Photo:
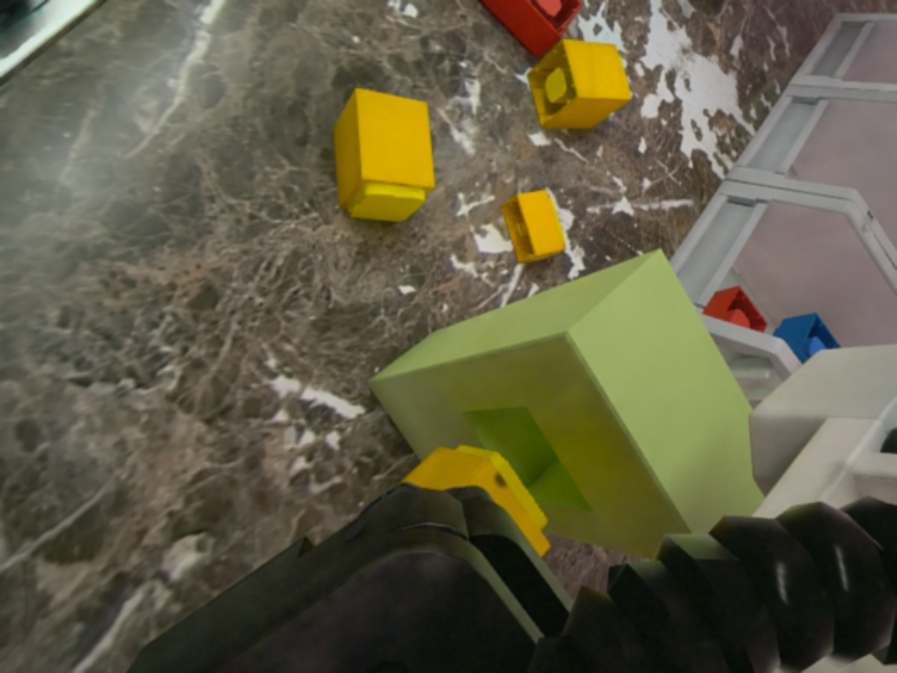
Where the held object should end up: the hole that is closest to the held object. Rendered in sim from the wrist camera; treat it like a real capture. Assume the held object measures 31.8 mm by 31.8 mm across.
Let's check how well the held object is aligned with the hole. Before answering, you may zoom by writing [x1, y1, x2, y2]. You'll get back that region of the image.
[410, 330, 680, 600]
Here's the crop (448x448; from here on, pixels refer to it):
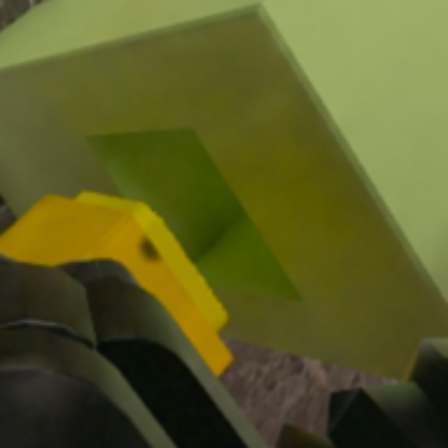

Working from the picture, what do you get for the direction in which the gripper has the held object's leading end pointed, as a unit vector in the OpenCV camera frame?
[0.71, -0.58, 0.40]

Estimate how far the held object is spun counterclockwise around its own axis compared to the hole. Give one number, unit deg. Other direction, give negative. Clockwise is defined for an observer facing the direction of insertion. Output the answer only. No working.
-2

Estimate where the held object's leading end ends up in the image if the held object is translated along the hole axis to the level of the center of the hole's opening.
[187, 217]

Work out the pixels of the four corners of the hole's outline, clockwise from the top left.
[83, 136], [192, 127], [304, 302], [179, 280]

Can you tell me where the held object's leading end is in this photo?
[152, 252]

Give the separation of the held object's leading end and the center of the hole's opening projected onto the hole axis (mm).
10

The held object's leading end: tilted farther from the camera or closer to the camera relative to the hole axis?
closer

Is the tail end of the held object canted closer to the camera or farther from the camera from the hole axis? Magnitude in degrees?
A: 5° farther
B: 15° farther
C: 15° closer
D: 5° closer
A

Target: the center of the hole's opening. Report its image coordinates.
[185, 212]

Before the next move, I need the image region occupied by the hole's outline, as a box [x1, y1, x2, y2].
[83, 127, 304, 302]

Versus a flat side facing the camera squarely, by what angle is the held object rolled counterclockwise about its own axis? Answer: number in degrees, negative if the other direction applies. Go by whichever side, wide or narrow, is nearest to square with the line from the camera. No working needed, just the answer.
-28

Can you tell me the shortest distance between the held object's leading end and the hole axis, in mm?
1
